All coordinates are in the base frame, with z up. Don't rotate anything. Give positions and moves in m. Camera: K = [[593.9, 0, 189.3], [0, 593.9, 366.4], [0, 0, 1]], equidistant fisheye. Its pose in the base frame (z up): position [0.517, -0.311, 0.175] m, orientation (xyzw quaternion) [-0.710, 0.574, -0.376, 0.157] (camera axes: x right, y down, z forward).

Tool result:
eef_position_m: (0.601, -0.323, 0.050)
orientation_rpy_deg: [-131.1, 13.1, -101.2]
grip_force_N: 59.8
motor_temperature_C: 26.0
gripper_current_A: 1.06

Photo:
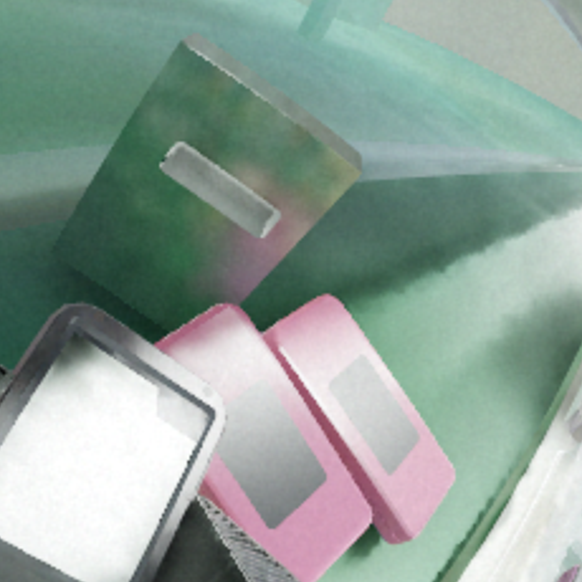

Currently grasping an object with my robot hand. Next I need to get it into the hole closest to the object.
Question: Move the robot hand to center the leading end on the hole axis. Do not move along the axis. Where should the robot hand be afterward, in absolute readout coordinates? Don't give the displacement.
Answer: (0.601, -0.321, 0.048)
